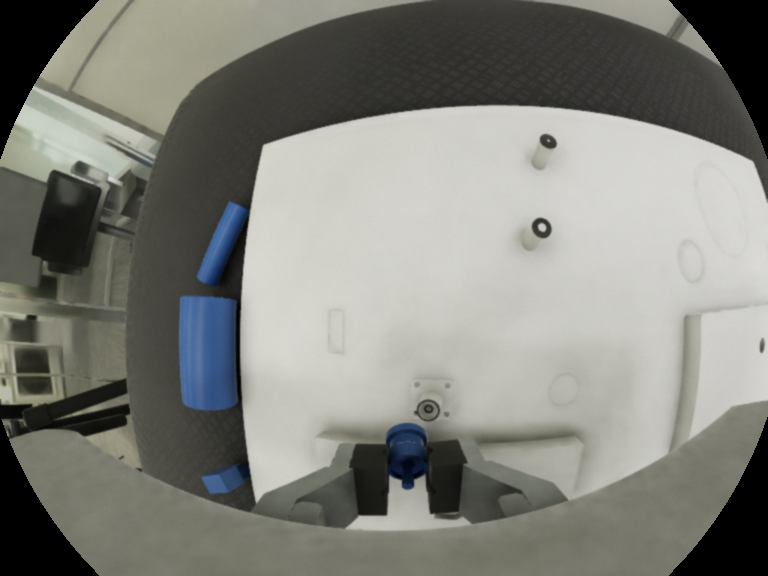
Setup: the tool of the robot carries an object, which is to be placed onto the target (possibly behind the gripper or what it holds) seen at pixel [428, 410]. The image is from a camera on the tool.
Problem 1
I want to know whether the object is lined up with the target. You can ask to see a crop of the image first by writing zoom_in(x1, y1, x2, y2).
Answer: zoom_in(310, 370, 470, 530)
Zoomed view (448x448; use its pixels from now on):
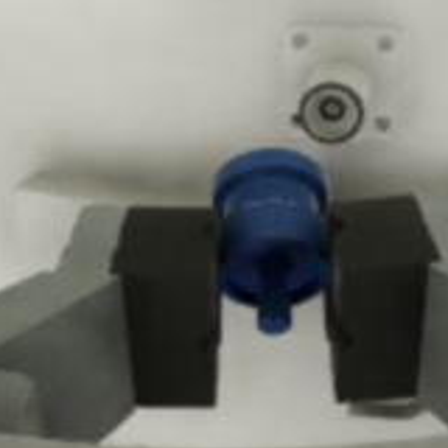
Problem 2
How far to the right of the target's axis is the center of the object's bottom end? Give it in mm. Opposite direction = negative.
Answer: -3.6
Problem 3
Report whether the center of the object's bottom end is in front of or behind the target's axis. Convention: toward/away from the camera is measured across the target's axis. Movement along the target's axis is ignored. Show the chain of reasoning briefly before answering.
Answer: Leading end at [269, 187], target at [330, 114]
Gap along the axis ≈ 4.6 mm
Pushed straight on, it lands at [276, 173]
Its miss has a component of 74.9 px away from the viewer
Scale that way ≈ 7.11 px/mm
Offset = 74.9 / 7.11 = 10.5 mm
Answer: behind
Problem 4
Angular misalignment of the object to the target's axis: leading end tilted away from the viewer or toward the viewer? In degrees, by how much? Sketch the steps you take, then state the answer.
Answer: Leading end at [269, 187]
20 mm back along its center line: [274, 311]
If it were straight, that would be at [234, 259]
The difference has a component of 43.9 px away from the viewer
At about 7.81 px/mm, that's 43.9 / 7.81 = 5.6 mm
Its back end leans asin(5.6 / 20) = 16° that way, so its leading end points toward the viewer
Answer: 16° toward
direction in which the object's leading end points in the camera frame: [0.04, -0.24, 0.97]
